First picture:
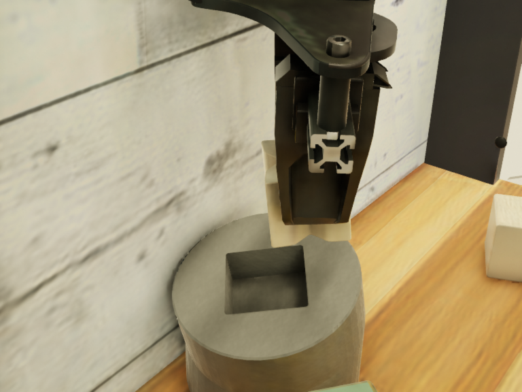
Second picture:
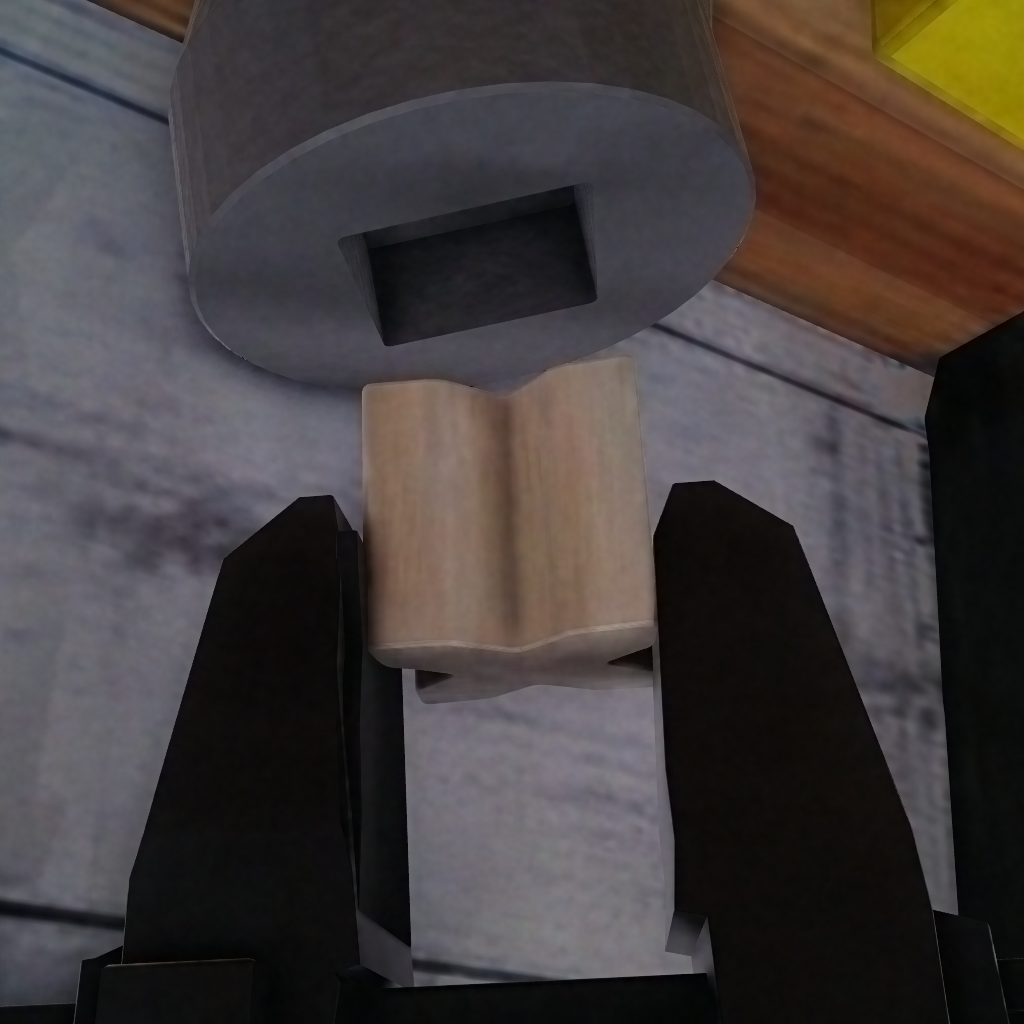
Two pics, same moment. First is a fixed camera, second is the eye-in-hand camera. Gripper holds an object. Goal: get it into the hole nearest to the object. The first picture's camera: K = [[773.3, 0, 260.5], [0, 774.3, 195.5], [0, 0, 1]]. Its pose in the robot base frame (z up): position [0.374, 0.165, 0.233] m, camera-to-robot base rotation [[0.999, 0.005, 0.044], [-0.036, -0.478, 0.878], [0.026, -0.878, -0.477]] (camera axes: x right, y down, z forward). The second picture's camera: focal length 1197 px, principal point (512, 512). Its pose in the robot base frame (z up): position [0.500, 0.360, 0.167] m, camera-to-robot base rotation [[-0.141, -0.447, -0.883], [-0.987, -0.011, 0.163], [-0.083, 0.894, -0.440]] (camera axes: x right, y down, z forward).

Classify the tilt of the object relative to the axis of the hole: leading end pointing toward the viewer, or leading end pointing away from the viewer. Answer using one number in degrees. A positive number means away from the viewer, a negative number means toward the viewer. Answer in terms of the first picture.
-7
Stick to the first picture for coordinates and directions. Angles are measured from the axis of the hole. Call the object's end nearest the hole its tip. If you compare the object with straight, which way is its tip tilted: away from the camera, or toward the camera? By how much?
Toward the camera, 7 degrees
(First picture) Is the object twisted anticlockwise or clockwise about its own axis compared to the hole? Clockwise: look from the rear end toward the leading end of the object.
Anticlockwise
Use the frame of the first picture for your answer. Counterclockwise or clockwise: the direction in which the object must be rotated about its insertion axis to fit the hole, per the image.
clockwise
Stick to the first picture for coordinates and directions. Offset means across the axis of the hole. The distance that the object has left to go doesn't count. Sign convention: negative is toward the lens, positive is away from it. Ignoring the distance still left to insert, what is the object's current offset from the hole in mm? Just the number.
-2.7
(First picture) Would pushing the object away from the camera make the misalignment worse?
No
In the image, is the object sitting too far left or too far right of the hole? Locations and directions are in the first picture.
Right
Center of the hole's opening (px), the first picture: (265, 278)
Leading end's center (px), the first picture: (307, 221)
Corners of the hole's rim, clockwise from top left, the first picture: (225, 253), (303, 244), (308, 306), (224, 315)
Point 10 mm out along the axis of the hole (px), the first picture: (261, 259)
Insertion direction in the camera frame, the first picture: [0.15, 0.72, 0.67]
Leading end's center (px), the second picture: (514, 423)
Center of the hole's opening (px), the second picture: (478, 272)
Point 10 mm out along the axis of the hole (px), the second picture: (493, 348)
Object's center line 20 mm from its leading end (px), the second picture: (524, 622)
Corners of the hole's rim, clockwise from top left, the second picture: (334, 237), (592, 181), (598, 302), (385, 347)
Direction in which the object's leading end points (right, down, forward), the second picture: [-0.05, -0.94, 0.34]
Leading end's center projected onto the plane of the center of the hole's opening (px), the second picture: (466, 189)
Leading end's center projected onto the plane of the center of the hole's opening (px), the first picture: (316, 275)
